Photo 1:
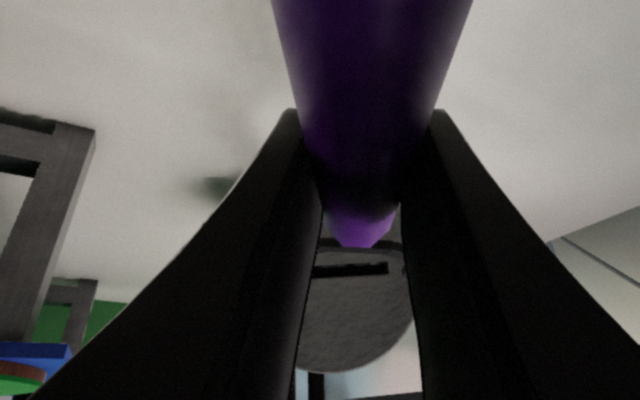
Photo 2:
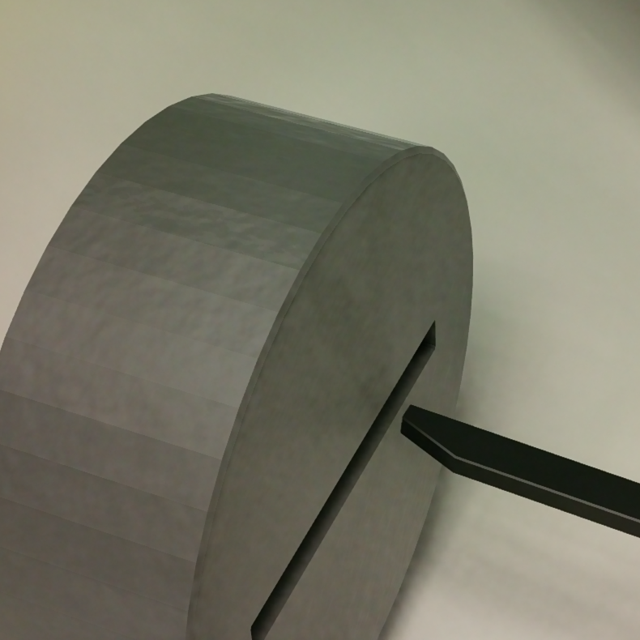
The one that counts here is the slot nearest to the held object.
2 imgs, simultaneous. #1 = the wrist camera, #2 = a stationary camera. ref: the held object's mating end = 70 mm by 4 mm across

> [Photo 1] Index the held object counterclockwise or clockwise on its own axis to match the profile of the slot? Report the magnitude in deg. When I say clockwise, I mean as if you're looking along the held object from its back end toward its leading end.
Counterclockwise, 6.4°
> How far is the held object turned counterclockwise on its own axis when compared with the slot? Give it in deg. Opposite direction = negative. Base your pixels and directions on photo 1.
-6.4
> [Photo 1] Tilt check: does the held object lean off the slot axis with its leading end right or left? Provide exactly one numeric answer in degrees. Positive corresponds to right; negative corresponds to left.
0.5
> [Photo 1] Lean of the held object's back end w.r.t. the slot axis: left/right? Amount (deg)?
Left, 0.5°
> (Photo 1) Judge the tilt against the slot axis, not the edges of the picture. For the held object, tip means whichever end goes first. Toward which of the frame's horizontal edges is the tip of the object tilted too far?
Toward the bottom edge
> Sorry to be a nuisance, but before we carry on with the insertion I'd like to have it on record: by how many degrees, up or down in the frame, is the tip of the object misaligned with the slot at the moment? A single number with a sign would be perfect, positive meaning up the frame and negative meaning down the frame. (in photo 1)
-3.8°
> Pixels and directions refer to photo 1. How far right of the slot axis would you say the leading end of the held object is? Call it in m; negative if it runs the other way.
0.0163
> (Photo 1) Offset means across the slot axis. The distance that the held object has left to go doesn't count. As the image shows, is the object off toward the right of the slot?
Yes
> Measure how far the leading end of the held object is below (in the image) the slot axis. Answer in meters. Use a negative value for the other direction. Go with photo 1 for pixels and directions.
0.0013
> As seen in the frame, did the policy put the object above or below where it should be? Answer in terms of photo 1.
Below
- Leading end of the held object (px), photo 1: [354, 273]
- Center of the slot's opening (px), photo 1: [326, 271]
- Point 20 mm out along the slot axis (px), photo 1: [324, 268]
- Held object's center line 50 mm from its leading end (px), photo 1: [355, 256]
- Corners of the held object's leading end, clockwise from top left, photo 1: [296, 266], [414, 272], [414, 279], [295, 273]
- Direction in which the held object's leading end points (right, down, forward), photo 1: [0.08, 0.34, 0.94]
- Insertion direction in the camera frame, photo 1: [0.07, 0.28, 0.96]
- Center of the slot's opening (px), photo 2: [351, 474]
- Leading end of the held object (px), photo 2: [326, 542]
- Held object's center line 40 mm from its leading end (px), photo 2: [560, 627]
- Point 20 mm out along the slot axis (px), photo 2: [461, 509]
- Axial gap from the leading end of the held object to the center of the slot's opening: 0.0030 m
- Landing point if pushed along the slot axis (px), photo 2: [309, 536]
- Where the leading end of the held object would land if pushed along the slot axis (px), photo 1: [354, 273]
